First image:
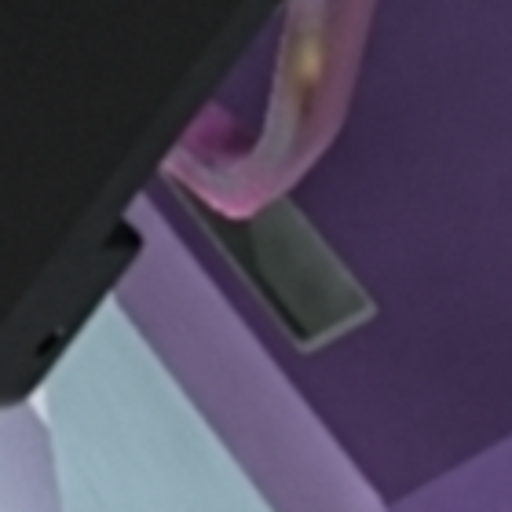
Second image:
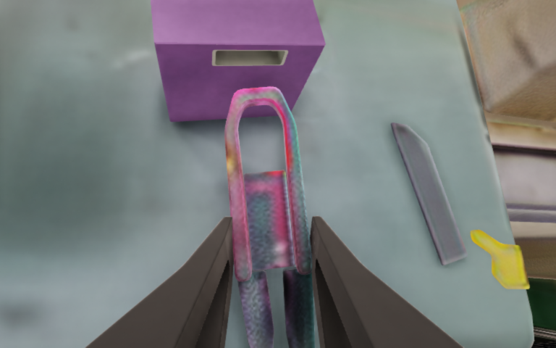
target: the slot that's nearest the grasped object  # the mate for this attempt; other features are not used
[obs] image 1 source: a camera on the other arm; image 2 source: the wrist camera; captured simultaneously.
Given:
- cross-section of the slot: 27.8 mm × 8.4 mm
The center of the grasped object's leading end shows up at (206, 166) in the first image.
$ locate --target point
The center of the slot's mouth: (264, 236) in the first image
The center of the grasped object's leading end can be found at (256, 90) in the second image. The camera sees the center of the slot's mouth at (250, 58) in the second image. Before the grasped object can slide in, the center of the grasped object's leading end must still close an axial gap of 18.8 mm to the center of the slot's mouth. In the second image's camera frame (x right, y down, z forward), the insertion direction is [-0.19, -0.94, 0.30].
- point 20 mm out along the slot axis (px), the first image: (242, 123)
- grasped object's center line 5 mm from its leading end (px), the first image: (213, 132)
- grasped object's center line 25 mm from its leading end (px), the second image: (263, 157)
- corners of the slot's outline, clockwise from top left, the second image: (215, 50), (285, 50), (280, 64), (215, 65)
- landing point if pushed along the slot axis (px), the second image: (248, 48)
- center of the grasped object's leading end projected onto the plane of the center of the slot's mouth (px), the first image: (228, 271)

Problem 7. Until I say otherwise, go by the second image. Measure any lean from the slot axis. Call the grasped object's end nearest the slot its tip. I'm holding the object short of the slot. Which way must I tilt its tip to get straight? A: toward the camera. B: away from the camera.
B

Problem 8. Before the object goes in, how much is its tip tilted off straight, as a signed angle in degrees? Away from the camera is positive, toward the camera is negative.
-16°

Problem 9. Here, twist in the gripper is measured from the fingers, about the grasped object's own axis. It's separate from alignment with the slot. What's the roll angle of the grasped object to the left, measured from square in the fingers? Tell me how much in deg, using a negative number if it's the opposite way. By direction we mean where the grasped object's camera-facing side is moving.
-1

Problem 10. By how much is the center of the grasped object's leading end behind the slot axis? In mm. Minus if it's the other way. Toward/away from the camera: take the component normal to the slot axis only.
-6

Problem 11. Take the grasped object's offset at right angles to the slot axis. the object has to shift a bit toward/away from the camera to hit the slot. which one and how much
away, 6 mm

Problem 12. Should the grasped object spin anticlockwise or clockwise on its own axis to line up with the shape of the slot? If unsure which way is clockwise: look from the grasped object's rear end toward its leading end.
clockwise

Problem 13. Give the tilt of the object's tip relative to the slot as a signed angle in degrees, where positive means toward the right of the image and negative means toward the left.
+6°

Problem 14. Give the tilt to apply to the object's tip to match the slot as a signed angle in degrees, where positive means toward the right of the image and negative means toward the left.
-6°
